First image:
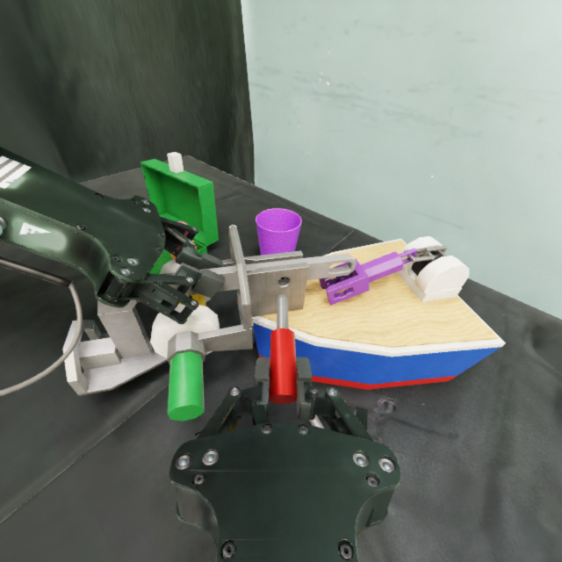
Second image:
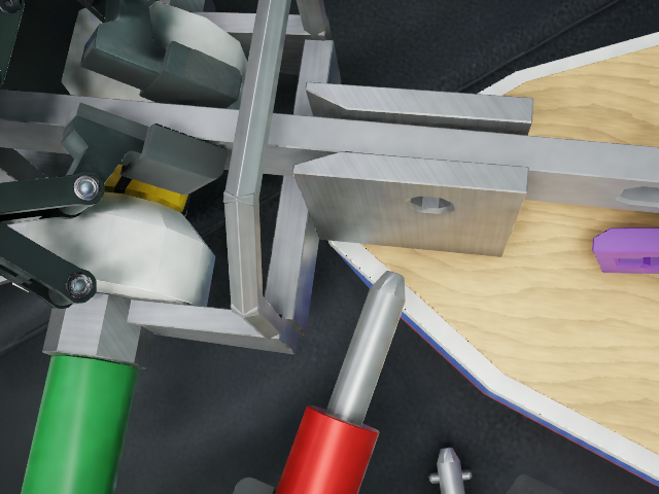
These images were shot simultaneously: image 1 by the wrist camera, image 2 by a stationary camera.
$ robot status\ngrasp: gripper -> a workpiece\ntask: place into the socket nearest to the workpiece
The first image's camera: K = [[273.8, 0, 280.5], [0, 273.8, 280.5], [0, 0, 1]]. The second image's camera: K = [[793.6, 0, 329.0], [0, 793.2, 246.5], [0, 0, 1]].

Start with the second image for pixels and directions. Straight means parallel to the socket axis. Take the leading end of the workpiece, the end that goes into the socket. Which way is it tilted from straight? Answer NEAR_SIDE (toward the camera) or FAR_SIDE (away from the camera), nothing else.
NEAR_SIDE

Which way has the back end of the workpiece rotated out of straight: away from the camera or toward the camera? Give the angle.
Away from the camera, 7°

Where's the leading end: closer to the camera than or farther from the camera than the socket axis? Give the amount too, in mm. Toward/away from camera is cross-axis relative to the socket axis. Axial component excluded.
closer, 2 mm

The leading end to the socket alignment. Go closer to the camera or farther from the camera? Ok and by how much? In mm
farther, 2 mm

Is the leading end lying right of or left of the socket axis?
left
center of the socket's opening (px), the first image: (284, 282)
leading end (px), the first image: (282, 295)
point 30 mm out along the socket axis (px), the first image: (293, 309)
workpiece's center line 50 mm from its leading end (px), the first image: (282, 357)
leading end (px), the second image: (395, 273)
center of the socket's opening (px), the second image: (430, 205)
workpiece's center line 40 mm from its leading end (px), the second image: (333, 448)
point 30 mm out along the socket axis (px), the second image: (416, 334)
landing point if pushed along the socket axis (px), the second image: (404, 198)
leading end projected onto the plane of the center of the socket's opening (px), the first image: (277, 280)

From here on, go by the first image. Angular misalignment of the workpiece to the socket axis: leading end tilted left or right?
right

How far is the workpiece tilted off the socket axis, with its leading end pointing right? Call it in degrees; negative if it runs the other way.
14
